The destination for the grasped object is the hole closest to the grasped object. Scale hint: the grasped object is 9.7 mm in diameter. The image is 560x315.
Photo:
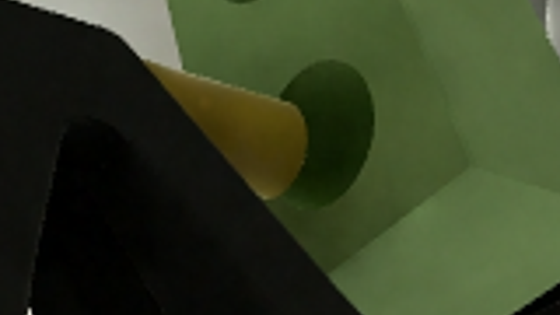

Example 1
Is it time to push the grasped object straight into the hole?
No. Tilt the grasped object's rear end 4° toward the viewer, pivoting on its leading end. Shift the grasped object 3 mm toward the top of the picture. Then push it straight in.
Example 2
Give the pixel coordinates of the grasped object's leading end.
(280, 150)
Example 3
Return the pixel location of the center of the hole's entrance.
(317, 133)
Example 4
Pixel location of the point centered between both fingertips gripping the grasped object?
(23, 67)
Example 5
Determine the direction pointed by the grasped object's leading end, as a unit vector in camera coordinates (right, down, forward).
[0.73, 0.32, 0.60]
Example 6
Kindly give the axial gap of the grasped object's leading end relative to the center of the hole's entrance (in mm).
3 mm
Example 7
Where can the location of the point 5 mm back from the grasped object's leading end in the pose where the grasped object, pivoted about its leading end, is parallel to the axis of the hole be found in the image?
(243, 140)
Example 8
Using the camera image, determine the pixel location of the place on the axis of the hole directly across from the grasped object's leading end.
(298, 127)
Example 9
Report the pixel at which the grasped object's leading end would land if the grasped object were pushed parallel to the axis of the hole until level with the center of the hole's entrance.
(299, 156)
